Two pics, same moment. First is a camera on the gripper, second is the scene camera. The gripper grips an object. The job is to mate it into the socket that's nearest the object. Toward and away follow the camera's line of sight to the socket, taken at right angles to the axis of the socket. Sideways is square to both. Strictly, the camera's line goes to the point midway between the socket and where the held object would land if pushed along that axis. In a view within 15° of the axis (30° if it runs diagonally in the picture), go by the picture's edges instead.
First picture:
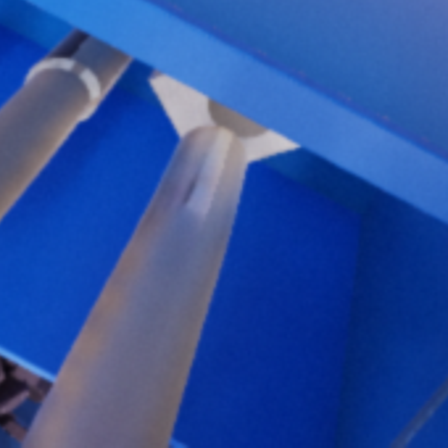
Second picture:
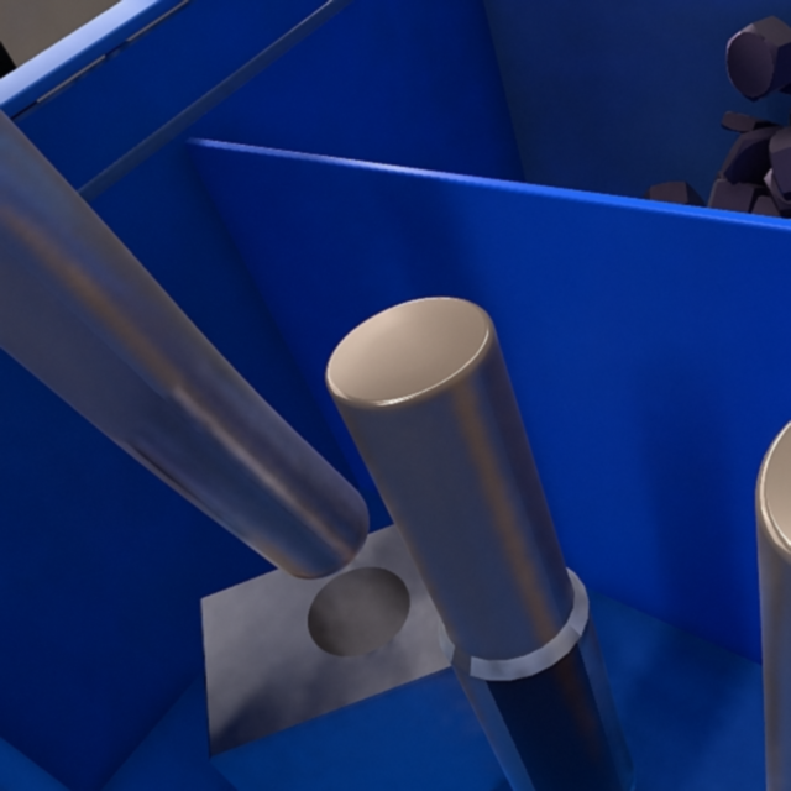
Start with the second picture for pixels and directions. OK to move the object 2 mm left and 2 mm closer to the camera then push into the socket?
Not yet. That move goes the wrong way. Tilt the object's rear end 11 deg right and 4 deg farther from the camera, pivoting on its leading end. Shift the object 2 mm left and 2 mm farther from the camera. Then slide it straight in.
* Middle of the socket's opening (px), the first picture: (242, 109)
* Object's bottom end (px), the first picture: (212, 154)
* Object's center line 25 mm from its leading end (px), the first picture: (194, 199)
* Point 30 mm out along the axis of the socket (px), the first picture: (215, 169)
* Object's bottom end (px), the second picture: (324, 535)
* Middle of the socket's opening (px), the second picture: (358, 610)
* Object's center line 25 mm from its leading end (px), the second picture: (245, 461)
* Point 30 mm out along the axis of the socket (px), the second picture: (299, 512)
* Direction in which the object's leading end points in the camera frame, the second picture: [0.42, 0.56, 0.72]
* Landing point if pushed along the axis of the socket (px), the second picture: (369, 611)
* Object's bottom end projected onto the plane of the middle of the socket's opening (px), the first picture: (233, 108)
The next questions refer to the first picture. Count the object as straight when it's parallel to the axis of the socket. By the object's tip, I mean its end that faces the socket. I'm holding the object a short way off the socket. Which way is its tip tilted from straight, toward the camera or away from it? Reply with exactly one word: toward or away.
away
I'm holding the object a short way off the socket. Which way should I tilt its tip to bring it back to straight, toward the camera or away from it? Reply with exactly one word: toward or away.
toward
